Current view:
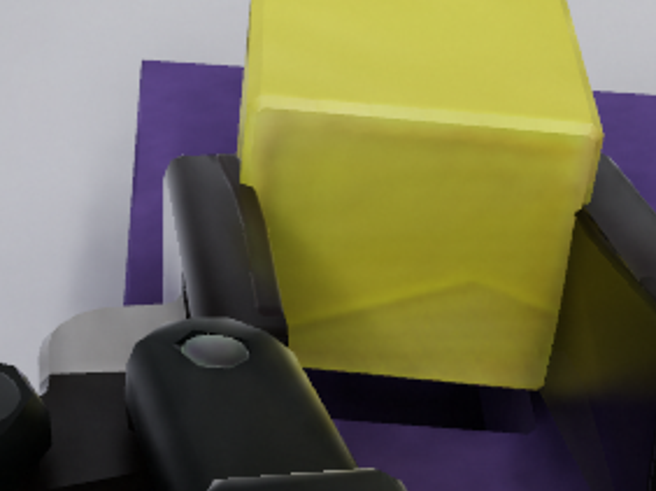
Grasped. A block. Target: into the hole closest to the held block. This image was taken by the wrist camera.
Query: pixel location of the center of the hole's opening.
(358, 320)
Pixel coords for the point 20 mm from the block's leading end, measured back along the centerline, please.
(405, 122)
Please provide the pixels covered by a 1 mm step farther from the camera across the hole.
6.3
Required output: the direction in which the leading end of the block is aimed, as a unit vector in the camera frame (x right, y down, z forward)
[-0.03, 0.86, 0.51]
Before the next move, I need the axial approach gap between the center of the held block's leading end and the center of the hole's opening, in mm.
4.6
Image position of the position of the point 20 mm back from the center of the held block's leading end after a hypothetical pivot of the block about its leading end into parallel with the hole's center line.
(406, 124)
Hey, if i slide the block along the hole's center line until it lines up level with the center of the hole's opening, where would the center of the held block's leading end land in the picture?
(373, 323)
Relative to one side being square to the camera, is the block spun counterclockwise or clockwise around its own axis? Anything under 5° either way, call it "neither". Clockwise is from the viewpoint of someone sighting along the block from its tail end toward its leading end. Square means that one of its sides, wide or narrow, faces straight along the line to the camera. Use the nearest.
Counterclockwise
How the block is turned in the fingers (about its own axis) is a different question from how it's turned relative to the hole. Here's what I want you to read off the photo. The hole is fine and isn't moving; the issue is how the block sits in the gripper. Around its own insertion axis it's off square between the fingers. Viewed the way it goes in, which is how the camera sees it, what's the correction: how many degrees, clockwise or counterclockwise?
6.9 degrees counterclockwise
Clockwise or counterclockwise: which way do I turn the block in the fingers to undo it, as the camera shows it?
counterclockwise
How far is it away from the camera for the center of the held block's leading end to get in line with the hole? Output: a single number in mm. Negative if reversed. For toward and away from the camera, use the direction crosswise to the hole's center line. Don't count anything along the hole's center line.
0.1
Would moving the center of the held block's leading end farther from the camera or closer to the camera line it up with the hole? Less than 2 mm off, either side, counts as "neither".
neither
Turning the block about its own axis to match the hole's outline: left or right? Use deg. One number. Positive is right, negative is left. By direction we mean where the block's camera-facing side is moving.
2.2
